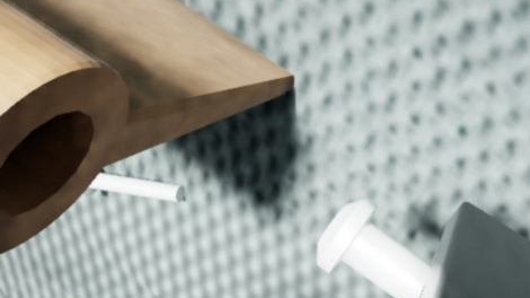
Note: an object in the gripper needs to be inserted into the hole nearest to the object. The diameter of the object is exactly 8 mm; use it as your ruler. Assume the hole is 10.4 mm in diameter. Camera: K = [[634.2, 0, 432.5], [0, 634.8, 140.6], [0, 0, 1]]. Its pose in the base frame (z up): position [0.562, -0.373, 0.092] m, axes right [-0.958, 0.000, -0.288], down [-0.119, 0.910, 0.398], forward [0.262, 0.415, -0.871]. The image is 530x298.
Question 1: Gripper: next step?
Tilt the object's rear end 2 degrees toward the top of the picture, pivoting on its leading end. Shift the object 9.1 mm toward the bottom of the picture and 7.9 mm toward the viewer. Then slide it straight in.

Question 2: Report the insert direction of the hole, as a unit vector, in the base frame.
[0.88, -0.47, 0.00]

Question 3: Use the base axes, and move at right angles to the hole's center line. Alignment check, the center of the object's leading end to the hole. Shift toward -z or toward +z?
+z

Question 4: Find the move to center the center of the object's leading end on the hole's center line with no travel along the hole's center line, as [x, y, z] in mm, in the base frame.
[0.5, 0.9, 12.0]

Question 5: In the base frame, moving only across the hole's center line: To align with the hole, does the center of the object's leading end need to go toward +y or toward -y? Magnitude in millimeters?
+y, 0.9 mm

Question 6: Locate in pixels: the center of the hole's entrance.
x=45, y=163

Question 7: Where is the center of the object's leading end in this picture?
x=332, y=223

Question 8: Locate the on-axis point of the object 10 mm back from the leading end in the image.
x=415, y=283

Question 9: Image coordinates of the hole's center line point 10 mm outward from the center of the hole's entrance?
x=145, y=229

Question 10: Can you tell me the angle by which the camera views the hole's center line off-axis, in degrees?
63 degrees

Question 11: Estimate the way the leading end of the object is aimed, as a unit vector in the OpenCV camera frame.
[-0.82, -0.58, 0.02]

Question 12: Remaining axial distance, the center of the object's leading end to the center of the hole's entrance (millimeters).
21.8 mm

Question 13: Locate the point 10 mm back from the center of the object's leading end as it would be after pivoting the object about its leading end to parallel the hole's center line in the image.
x=418, y=279

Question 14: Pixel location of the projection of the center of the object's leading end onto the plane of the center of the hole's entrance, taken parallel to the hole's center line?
x=147, y=104

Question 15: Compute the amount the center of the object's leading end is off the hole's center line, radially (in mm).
12.1 mm
